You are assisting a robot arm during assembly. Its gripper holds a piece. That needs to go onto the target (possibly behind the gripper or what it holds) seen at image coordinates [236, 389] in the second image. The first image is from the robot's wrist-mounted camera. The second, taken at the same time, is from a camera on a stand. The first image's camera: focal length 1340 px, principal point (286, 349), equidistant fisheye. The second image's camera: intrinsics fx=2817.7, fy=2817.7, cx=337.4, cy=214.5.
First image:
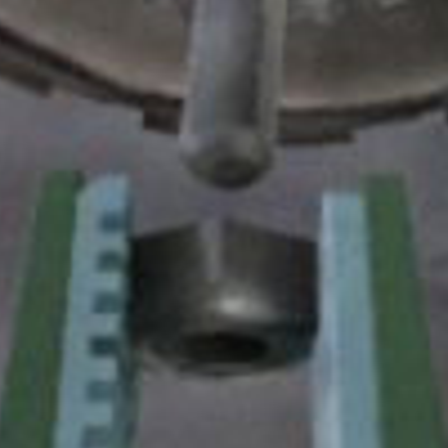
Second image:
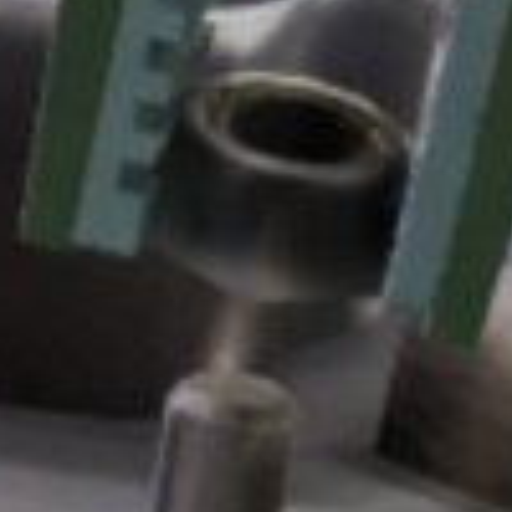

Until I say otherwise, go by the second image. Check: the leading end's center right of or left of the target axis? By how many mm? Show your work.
Leading end at (269, 235), target at (236, 389)
Gap along the axis ≈ 11.2 mm
Pushed straight on, it lands at (245, 388)
Its miss has a component of 8.2 px right
Scale that way ≈ 14.47 px/mm
Offset = 8.2 / 14.47 = 0.6 mm
Final answer: 0.6 mm right

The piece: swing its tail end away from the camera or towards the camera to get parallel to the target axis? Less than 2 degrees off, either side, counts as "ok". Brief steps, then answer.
If it were straight, the piece would be seen about 73° from end-on
It's seen about 62° from end-on
Its tail end leans 73 - 62 = 11° towards the camera, so its leading end points away from the camera
Final answer: Away

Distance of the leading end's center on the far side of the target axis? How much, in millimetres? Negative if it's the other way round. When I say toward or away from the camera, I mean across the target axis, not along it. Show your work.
The second image: leading end at (269, 235), target at (236, 389)
The first image: leading end at (221, 263), target at (224, 168)
Let g be the gap along the axis, d the offset away from the second image's camera, and s the offset to the right in the second image
s ≈ 0.6 mm
In the second image it looks 10.7 mm out along the axis: 0.94 g + 0.34 d = 10.7
In the first image it looks 8.4 mm out along the axis: 0.78 g - 0.62 d - 0.08 s = 8.4
Solving: g = 11.2 mm, d = 0.5 mm
Final answer: 0.5
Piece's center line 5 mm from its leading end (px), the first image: (220, 316)
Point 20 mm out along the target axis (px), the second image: (281, 111)
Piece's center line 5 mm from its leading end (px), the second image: (283, 171)
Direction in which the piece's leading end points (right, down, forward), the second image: [-0.20, 0.87, 0.46]
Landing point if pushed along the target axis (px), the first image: (230, 165)

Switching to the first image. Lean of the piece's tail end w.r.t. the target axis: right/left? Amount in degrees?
4 degrees right

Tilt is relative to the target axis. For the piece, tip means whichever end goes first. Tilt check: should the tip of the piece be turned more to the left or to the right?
right
